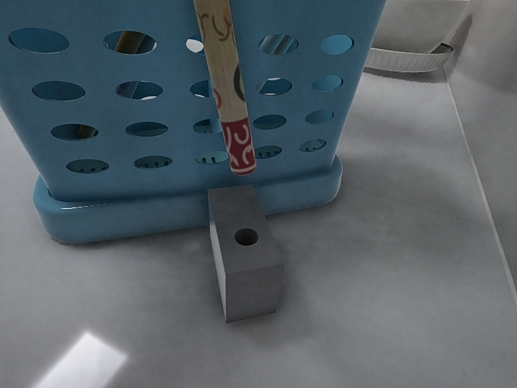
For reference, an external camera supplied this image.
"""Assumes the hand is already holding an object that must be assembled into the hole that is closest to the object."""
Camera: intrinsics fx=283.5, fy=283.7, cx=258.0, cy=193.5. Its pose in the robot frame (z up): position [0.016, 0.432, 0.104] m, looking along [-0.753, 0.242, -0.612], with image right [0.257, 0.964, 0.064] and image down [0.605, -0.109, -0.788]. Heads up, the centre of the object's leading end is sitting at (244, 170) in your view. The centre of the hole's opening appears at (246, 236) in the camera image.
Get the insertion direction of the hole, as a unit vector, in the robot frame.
[0.00, 0.00, -1.00]
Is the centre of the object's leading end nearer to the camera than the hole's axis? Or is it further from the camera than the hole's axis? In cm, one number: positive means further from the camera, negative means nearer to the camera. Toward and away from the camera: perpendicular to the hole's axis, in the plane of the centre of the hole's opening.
-0.27
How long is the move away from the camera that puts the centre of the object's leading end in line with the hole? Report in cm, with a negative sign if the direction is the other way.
0.27
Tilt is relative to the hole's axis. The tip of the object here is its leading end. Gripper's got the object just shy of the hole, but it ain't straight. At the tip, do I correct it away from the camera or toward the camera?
Away
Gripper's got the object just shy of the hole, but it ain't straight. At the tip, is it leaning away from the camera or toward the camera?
Toward
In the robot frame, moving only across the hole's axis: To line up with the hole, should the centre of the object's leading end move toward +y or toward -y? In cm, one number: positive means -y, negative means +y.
-0.22
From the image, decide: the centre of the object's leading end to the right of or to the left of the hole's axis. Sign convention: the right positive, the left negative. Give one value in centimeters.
-0.16
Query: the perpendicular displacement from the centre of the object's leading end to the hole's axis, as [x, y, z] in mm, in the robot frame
[-2.2, 2.2, 0.0]
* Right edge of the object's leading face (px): (257, 169)
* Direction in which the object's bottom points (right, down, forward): [0.15, 0.84, 0.53]
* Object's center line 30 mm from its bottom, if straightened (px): (249, 56)
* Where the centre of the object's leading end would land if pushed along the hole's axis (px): (241, 242)
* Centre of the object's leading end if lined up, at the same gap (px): (250, 166)
